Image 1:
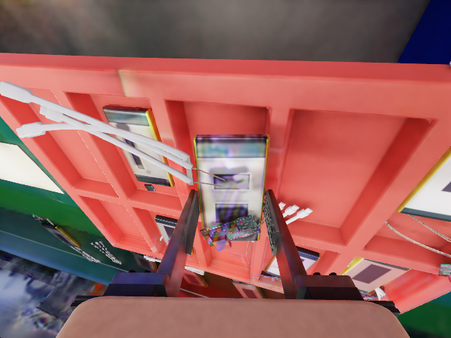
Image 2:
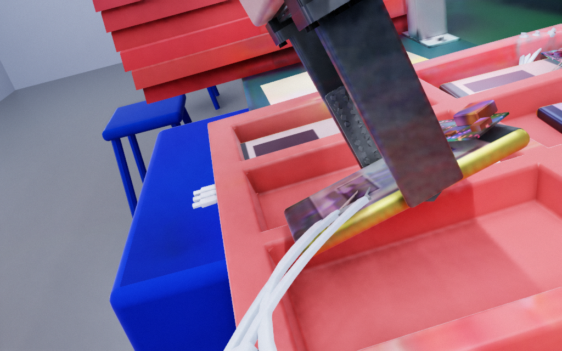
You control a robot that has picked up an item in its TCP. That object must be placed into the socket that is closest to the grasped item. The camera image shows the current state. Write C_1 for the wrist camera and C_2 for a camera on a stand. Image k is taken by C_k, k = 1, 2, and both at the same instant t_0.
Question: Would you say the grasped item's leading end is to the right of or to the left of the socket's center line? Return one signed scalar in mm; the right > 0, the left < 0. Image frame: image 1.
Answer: 14.4
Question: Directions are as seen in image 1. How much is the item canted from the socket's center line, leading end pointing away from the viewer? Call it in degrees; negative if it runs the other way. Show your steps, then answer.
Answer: Leading end at (231, 191)
20 mm back along its center line: (231, 205)
If it were straight, that would be at (225, 208)
The difference has a component of 3.6 px toward the viewer
At about 0.69 px/mm, that's 3.6 / 0.69 = 5.2 mm
Its back end leans asin(5.2 / 20) = 15° that way, so its leading end points away from the viewer
Answer: 15
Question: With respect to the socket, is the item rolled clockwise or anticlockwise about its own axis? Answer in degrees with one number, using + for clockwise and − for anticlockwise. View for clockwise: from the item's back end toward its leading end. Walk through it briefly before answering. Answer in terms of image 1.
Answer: Across its leading end, its midline runs from (200, 191) to (262, 191)
Matched to the socket, that would run from (200, 190) to (262, 191)
So it's rolled about 0°
Answer: 0
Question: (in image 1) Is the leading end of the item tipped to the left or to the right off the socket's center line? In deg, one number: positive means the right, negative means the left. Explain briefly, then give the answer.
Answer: Leading end at (231, 191)
20 mm back along its center line: (231, 205)
If it were straight, that would be at (225, 208)
The difference has a component of 4.2 px to the right
At about 1.2 px/mm, that's 4.2 / 1.2 = 3.5 mm
Its back end leans asin(3.5 / 20) = 10° that way, so its leading end points to the left
Answer: -10
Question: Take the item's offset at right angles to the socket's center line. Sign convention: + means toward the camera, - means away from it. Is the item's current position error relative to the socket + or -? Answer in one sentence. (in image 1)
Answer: The error is +.
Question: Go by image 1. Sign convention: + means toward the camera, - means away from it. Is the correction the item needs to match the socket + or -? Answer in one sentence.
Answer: The correction is -.
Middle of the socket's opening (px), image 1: (220, 177)
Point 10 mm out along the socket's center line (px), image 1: (218, 184)
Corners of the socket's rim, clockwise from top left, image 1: (164, 98), (271, 107), (257, 228), (193, 214)
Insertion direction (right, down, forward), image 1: [0.27, -0.66, 0.70]
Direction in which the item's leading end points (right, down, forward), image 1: [0.03, -0.52, 0.85]
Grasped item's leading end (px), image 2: (396, 190)
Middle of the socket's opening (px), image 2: (443, 246)
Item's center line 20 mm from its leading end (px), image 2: (380, 155)
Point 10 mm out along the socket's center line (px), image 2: (441, 230)
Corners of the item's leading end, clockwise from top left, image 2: (290, 224), (468, 132), (531, 147), (305, 263)
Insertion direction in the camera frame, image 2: [0.22, 0.86, 0.46]
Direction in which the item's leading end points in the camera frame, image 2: [0.45, 0.86, 0.23]
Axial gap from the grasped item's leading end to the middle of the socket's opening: 26.8 mm
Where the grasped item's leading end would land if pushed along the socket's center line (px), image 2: (402, 233)
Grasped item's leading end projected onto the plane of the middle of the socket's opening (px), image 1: (238, 171)
